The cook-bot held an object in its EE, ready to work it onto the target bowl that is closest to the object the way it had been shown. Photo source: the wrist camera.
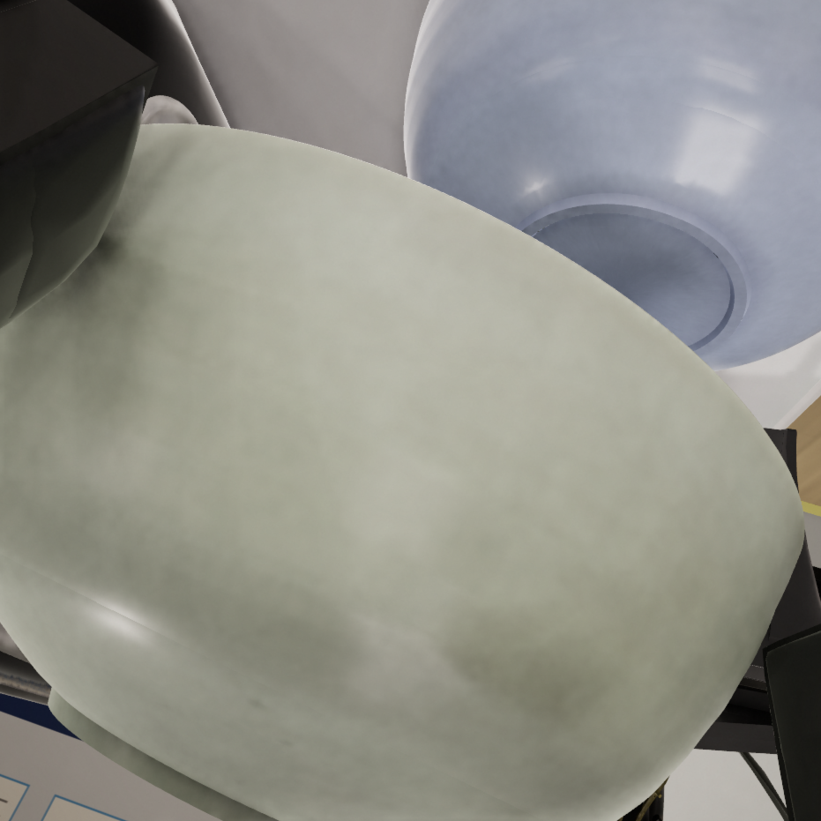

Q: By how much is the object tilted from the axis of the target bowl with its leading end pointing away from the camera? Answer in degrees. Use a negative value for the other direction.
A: -3
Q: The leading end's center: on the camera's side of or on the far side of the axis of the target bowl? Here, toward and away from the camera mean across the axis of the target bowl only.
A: camera's side
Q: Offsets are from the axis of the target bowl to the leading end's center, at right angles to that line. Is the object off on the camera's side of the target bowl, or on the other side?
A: the camera's side
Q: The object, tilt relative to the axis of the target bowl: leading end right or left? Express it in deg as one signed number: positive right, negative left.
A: 7
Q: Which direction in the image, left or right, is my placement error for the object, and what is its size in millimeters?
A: Left, 33.6 mm
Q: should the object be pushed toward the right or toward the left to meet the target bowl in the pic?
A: toward the right
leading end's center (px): (397, 435)
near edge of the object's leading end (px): (383, 156)
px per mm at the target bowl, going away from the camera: 3.1
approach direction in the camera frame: [0.29, -0.80, 0.52]
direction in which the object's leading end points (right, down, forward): [0.40, -0.80, 0.45]
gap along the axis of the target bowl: 50.7 mm
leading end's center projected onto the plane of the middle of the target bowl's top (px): (473, 236)
